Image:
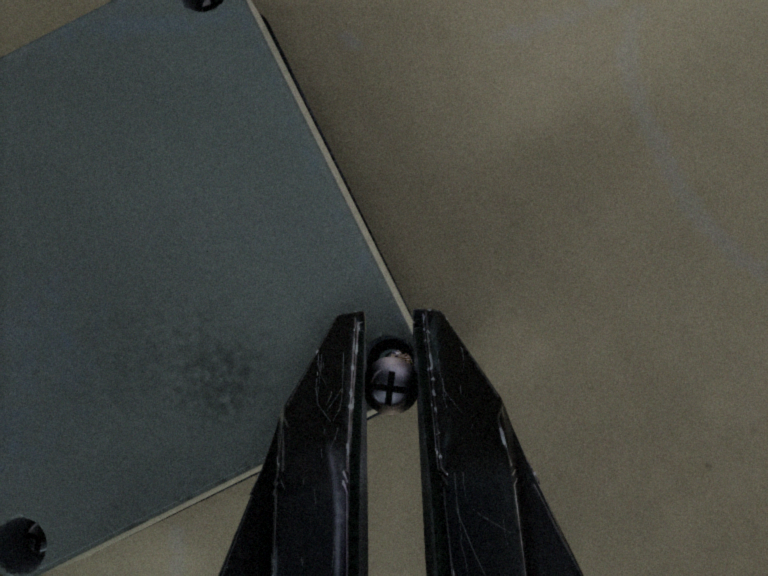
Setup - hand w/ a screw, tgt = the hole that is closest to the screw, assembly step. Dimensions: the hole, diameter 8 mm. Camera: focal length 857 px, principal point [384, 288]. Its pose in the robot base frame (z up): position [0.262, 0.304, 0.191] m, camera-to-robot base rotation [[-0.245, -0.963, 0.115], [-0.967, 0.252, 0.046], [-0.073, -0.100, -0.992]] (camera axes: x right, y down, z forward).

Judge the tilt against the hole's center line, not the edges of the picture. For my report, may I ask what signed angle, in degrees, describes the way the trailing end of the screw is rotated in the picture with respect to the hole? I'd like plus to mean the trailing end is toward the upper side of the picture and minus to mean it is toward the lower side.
-8°
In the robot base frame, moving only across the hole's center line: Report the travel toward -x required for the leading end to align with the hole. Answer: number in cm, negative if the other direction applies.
-0.06
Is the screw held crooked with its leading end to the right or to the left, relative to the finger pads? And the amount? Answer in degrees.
right, 4 degrees
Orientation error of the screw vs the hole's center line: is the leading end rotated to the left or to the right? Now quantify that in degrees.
left, 1 degree
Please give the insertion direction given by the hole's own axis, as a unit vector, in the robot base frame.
[0.00, 0.00, -1.00]
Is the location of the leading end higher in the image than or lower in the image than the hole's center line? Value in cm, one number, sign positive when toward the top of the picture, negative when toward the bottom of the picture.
-0.02
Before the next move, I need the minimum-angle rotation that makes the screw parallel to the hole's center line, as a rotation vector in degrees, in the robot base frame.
[1, 8, 0]
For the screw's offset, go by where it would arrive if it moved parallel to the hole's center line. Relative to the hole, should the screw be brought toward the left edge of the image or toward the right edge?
It should be brought toward the left edge.
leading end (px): [398, 363]
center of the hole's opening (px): [387, 362]
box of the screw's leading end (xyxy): [385, 349, 412, 377]
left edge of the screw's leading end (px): [384, 363]
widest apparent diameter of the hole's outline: 54 px
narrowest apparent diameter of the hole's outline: 53 px
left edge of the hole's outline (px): [360, 362]
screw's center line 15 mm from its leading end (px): [393, 377]
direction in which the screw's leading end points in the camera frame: [0.06, -0.04, 1.00]
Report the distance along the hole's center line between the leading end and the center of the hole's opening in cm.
Unclear from nearly end-on: about 0.00 to 1.00 cm. A side view would help.
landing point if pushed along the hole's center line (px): [399, 363]
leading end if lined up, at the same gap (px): [387, 362]
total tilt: 8 degrees
